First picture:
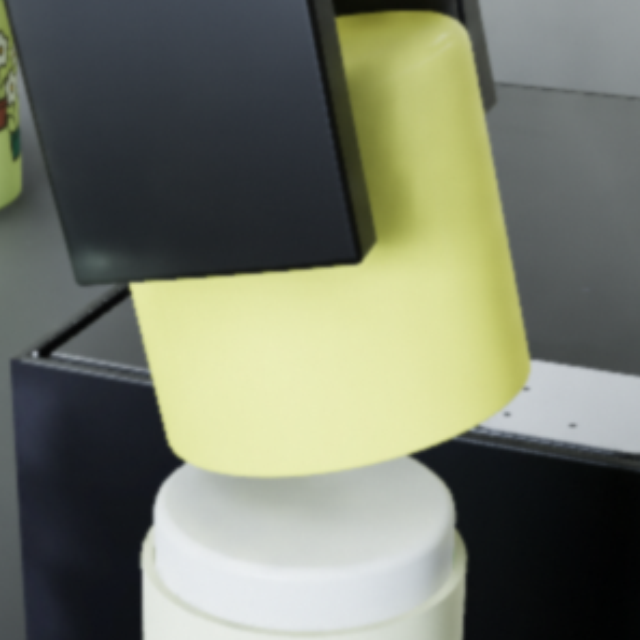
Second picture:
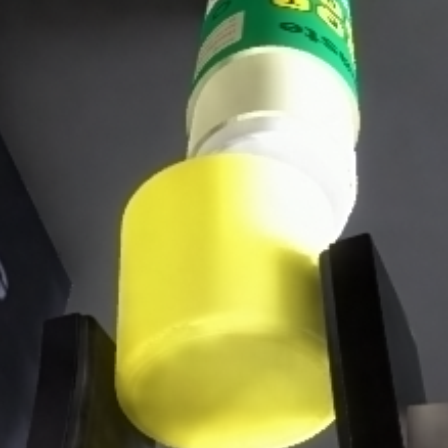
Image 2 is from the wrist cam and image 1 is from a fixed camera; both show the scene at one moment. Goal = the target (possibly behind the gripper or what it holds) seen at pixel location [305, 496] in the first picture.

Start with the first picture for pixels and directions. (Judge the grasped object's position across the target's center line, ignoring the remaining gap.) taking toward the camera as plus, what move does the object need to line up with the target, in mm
+4.6 mm
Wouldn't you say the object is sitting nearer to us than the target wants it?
No
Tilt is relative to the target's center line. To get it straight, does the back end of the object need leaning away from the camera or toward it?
Toward the camera
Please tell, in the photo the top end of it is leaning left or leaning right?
left
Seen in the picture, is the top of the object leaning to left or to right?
left
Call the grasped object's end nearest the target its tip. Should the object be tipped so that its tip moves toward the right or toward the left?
Its tip should move toward the left.
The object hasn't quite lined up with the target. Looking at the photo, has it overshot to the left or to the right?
It has overshot to the right.
